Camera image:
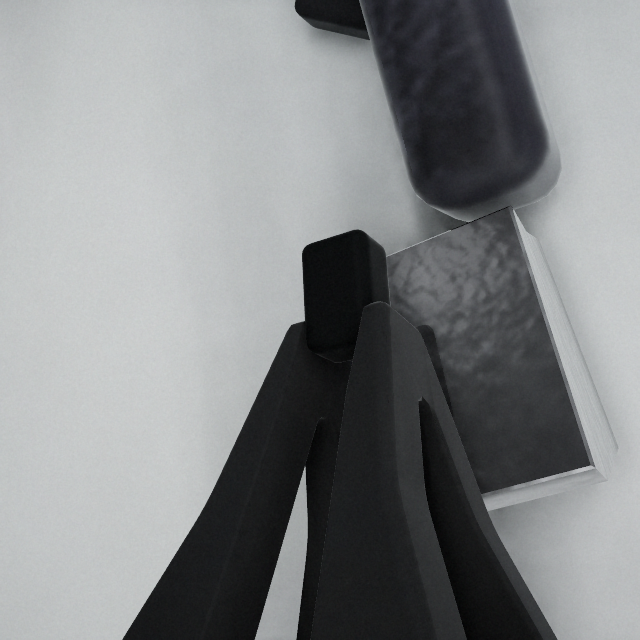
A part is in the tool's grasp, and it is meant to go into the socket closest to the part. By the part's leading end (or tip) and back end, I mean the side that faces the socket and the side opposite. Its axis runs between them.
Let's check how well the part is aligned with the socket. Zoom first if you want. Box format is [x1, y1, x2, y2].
[280, 230, 610, 560]
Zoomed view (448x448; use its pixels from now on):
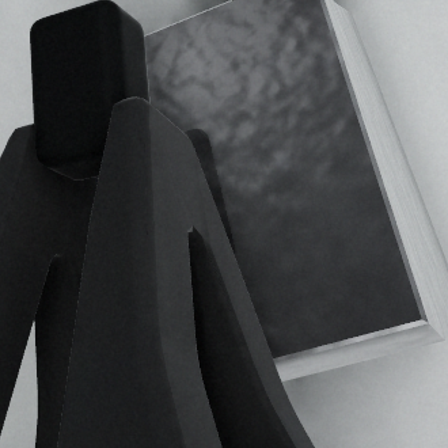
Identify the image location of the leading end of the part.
(110, 103)
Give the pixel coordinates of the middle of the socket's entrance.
(174, 206)
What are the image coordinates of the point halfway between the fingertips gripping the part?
(101, 130)
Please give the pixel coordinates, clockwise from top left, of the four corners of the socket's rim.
(117, 156), (205, 124), (238, 261), (142, 290)
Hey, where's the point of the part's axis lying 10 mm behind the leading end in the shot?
(70, 78)
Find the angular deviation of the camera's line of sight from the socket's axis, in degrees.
28.3°
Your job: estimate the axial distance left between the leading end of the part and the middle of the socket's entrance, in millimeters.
29.7 mm
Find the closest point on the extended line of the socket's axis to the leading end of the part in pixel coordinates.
(81, 137)
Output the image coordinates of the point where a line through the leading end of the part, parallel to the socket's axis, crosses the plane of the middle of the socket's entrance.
(198, 177)
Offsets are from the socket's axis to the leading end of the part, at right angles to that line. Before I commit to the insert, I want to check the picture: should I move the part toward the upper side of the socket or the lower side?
Move it toward the lower side in the picture.
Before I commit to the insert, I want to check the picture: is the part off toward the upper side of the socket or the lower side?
It's off toward the upper side in the picture.
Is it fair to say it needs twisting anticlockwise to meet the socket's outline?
Yes
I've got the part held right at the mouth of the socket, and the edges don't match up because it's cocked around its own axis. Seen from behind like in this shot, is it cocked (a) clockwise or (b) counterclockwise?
a
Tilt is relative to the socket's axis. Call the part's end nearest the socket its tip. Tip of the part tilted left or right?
Right
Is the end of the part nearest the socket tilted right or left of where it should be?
right
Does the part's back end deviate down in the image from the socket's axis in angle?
Yes
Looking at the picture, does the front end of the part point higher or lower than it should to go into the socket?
higher
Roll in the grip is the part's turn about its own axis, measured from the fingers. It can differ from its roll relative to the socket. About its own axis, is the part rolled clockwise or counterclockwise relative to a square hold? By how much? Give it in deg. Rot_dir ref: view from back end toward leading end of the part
0.0°
